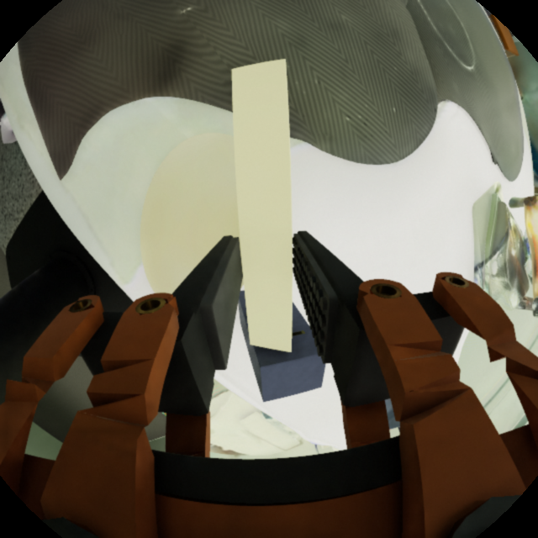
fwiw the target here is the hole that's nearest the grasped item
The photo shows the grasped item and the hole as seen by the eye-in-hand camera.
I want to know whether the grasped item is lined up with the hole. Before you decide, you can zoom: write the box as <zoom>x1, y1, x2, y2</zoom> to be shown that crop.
<zoom>140, 210, 380, 450</zoom>
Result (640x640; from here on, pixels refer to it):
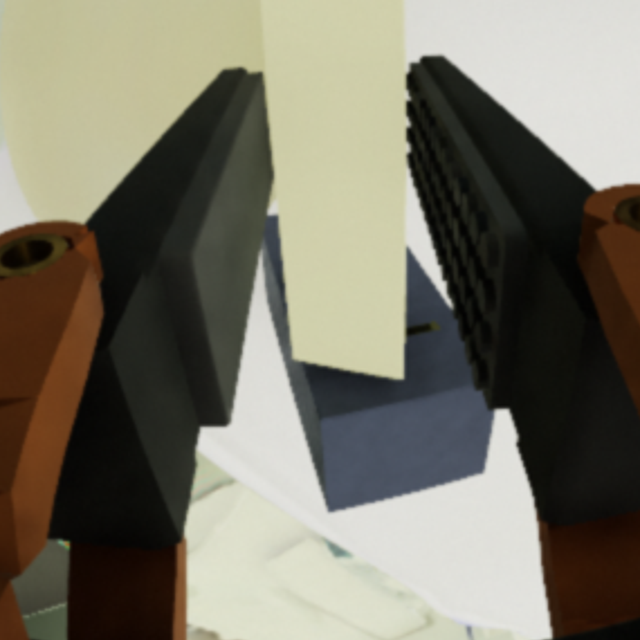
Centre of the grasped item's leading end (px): (347, 368)
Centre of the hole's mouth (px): (380, 337)
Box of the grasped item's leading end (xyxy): [293, 356, 403, 380]
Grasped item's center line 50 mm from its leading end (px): (337, 155)
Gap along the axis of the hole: 3 mm
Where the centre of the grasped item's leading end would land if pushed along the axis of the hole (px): (347, 380)
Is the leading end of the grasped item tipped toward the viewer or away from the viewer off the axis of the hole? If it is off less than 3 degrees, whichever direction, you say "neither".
neither
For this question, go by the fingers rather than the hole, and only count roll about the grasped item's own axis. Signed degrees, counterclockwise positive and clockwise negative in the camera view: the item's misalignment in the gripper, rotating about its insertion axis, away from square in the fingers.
-20°
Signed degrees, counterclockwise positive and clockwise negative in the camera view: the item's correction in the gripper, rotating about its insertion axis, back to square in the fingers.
20°
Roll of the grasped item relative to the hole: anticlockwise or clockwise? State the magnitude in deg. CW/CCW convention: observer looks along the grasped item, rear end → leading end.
Clockwise, 33 degrees
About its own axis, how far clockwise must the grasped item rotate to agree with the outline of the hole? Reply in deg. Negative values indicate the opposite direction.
-33
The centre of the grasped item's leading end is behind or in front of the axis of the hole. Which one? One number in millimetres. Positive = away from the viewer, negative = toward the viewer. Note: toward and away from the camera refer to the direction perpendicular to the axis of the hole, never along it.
-15
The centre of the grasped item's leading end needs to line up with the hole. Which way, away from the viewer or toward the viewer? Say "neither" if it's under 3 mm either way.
Away
